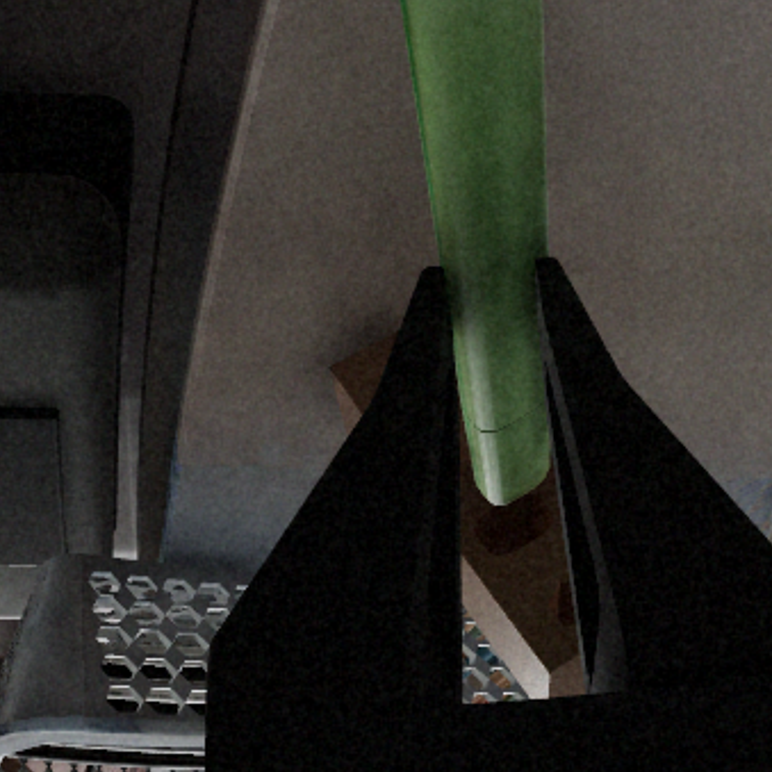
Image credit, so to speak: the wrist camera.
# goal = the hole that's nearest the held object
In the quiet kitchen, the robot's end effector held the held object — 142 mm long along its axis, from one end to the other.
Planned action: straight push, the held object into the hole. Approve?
No. Tilt the held object's back end 6° away from the camera, pivoting on its leading end. Then slide it straight in.
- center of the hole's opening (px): (513, 523)
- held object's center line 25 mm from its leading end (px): (508, 428)
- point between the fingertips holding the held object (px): (491, 285)
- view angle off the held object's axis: 25°
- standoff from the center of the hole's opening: 19.7 mm
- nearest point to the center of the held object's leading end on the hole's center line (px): (512, 481)
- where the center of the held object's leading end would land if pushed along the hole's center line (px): (514, 523)
